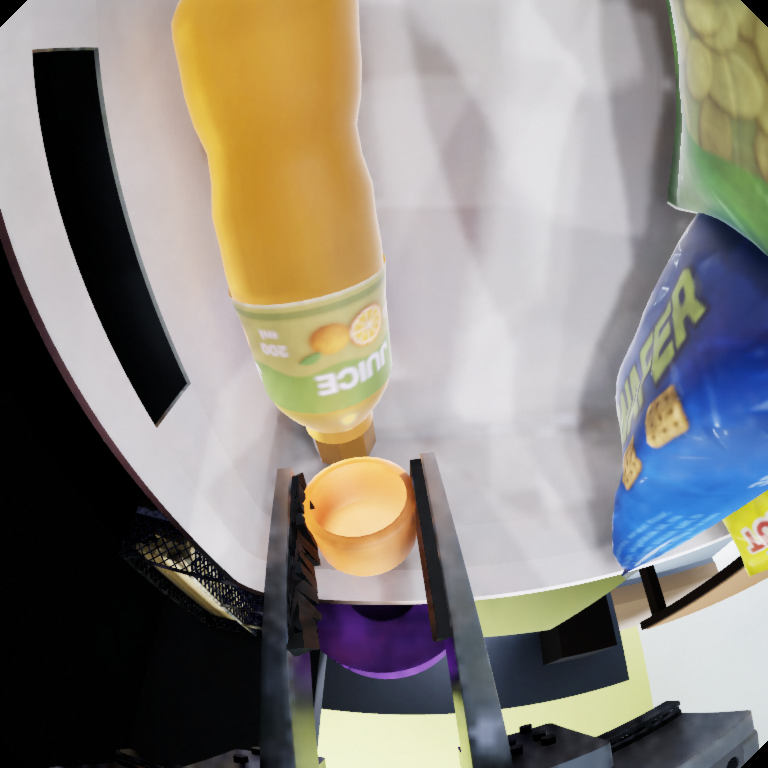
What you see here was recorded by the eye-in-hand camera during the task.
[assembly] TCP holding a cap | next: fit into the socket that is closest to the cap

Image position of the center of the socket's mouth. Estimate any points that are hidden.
[382, 586]
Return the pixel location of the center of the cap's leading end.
[367, 535]
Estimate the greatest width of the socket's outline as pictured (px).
74 px
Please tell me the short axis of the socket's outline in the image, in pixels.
66 px
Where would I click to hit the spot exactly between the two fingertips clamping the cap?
[358, 481]
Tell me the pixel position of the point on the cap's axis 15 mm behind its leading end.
[359, 505]
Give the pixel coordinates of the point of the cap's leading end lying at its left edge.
[319, 546]
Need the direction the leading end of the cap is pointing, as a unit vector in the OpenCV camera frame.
[0.11, 0.84, 0.53]
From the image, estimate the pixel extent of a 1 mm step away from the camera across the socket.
2.1
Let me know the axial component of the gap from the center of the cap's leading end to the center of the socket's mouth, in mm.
53.4 mm
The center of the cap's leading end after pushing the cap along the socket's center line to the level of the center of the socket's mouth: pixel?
[382, 591]
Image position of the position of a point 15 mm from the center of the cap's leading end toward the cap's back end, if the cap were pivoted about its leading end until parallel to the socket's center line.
[361, 510]
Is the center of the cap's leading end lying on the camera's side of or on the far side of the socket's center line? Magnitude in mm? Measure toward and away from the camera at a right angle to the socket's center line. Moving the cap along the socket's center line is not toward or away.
Camera's side, 2.3 mm
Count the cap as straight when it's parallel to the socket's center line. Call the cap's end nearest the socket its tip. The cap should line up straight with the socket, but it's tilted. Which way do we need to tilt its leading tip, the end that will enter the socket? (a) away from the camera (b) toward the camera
a
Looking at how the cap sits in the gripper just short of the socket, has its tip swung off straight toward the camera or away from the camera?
Its tip has swung 7° toward the camera.
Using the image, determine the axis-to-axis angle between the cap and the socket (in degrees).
7 degrees
